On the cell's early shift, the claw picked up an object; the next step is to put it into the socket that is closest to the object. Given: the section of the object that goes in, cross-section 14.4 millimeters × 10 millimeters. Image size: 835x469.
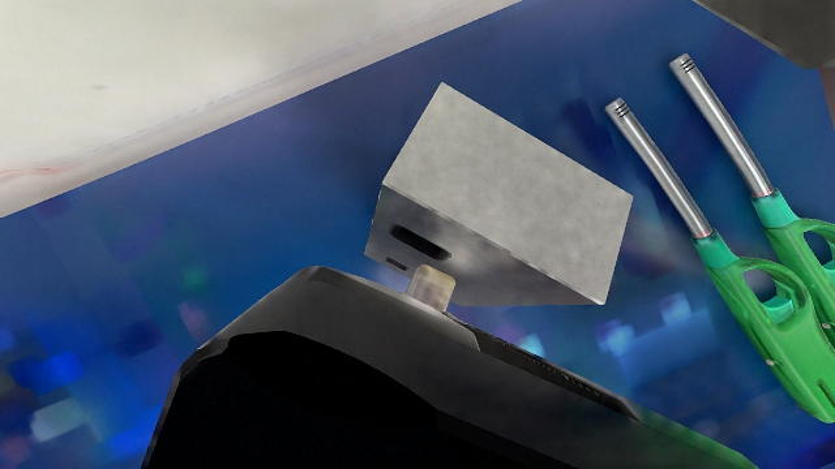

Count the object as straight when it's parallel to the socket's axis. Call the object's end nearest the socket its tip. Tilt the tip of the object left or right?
Right
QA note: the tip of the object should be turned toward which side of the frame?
Right
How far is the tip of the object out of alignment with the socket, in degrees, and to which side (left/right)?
4 degrees, left
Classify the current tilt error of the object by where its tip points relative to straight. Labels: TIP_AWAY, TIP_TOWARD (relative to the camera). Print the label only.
TIP_AWAY
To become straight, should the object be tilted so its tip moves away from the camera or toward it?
It should be tilted so its tip moves toward the camera.
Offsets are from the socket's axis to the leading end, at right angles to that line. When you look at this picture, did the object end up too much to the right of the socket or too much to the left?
right
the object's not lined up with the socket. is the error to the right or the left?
to the right
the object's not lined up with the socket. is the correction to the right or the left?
to the left
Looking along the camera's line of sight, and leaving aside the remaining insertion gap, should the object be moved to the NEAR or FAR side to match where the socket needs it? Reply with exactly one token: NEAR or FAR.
NEAR
